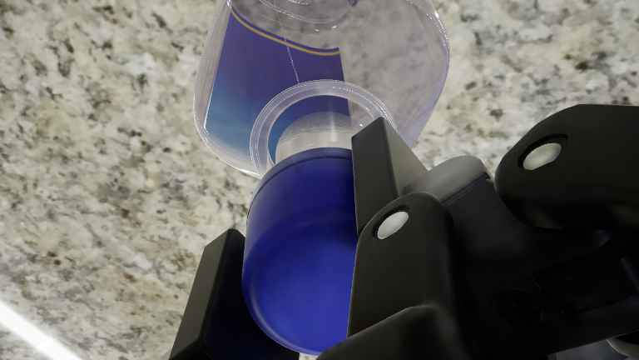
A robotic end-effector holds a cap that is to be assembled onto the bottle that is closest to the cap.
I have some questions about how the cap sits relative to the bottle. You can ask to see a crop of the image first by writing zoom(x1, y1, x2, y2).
zoom(170, 70, 460, 360)
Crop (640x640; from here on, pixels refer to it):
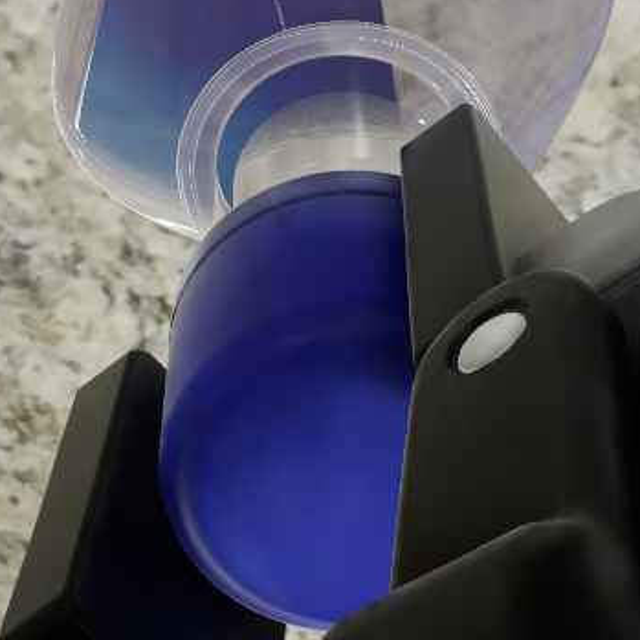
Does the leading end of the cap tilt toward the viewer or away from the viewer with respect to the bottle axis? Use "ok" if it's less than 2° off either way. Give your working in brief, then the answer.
Leading end at (348, 328)
20 mm back along its center line: (359, 467)
If it were straight, that would be at (361, 484)
The difference has a component of 16.3 px toward the viewer
At about 10.13 px/mm, that's 16.3 / 10.13 = 1.6 mm
Its tail end leans asin(1.6 / 20) = 5° that way, so its leading end points away from the viewer
Final answer: away
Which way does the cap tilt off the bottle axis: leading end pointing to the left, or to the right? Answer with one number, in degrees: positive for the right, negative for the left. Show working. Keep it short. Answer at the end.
Leading end at (348, 328)
20 mm back along its center line: (359, 467)
If it were straight, that would be at (361, 484)
The difference has a component of 0.3 px to the left
At about 13.31 px/mm, that's 0.3 / 13.31 = 0.0 mm
Its tail end leans asin(0.0 / 20) = 0° that way
Final answer: 0
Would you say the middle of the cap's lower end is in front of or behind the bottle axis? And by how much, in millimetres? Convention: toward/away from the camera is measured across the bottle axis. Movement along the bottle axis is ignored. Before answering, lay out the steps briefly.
Leading end at (348, 328), bottle at (349, 279)
Gap along the axis ≈ 7.3 mm
Pushed straight on, it lands at (345, 281)
Its miss has a component of 2.2 px away from the viewer
Scale that way ≈ 9.18 px/mm
Offset = 2.2 / 9.18 = 0.2 mm
Final answer: behind, 0.2 mm
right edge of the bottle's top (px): (490, 267)
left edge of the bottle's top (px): (209, 290)
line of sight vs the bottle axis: 34°
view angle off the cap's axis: 31°
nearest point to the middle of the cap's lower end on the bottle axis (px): (353, 326)
